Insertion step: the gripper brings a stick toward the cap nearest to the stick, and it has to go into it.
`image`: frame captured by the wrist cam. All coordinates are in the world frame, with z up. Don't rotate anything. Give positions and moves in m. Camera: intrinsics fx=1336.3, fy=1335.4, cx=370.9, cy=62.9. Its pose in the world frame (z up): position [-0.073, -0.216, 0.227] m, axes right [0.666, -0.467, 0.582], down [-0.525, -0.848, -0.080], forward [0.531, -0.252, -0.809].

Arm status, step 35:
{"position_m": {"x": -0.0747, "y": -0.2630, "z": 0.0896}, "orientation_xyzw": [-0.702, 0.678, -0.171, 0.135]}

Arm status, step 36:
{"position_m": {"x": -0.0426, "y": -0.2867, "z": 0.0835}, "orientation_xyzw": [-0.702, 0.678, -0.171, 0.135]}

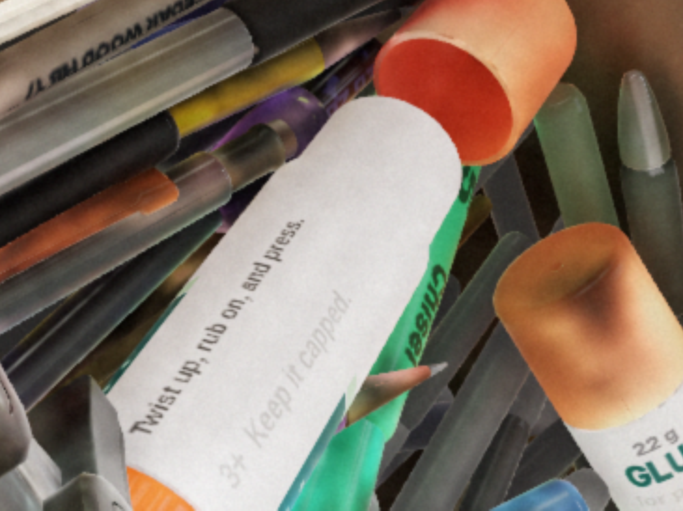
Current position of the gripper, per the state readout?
{"x": -0.0426, "y": -0.2867, "z": 0.0835}
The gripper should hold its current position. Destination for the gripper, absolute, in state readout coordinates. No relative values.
{"x": -0.0426, "y": -0.2867, "z": 0.0835}
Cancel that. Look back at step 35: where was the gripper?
{"x": -0.0747, "y": -0.2630, "z": 0.0896}
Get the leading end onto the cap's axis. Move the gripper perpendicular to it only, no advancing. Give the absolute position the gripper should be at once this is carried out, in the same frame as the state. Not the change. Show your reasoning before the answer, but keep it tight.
Now at {"x": -0.0426, "y": -0.2867, "z": 0.0835}
Move by {"x": 0.0010, "y": 0.0019, "z": 0.0049}
x: -0.0426 + 0.0010 = -0.0416
y: -0.2867 + 0.0019 = -0.2848
z: 0.0835 + 0.0049 = 0.0884
=> {"x": -0.0416, "y": -0.2848, "z": 0.0884}
